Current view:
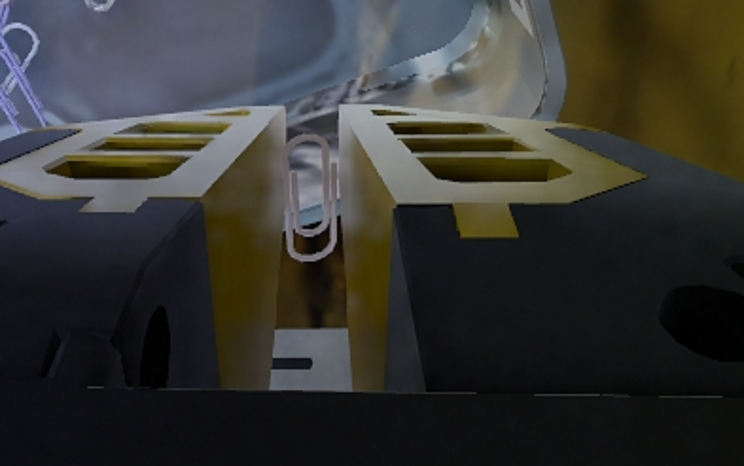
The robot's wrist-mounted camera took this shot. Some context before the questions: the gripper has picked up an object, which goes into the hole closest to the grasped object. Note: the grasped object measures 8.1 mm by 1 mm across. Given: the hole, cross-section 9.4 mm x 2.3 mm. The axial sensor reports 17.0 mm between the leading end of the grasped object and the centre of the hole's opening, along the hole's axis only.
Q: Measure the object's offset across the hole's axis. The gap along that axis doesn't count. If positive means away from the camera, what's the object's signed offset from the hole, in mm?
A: +7 mm
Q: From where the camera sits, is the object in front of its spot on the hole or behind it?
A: behind
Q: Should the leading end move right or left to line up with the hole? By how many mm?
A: Left, 8 mm
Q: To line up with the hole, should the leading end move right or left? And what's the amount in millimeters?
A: Left, 8 mm
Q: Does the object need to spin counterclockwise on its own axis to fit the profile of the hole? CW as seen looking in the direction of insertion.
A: No
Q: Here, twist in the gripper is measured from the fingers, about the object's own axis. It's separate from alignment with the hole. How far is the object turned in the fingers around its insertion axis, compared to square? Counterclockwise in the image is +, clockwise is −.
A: 14.2°
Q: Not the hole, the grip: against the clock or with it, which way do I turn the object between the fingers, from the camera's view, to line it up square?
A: with
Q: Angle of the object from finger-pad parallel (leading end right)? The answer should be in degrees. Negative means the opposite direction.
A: 0.4
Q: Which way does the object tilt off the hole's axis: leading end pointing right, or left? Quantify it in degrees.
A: Left, 4.1°
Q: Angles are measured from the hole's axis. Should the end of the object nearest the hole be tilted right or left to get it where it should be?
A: right
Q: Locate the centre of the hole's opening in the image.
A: (286, 363)
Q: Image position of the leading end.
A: (312, 260)
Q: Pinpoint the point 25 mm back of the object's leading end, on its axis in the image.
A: (309, 153)
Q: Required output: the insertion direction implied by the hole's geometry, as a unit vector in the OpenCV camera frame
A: [0.13, 0.71, 0.70]
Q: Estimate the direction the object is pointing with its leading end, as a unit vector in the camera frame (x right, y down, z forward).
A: [0.05, 0.69, 0.72]
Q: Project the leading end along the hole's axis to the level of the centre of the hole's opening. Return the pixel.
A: (322, 319)
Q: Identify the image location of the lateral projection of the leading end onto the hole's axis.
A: (272, 305)
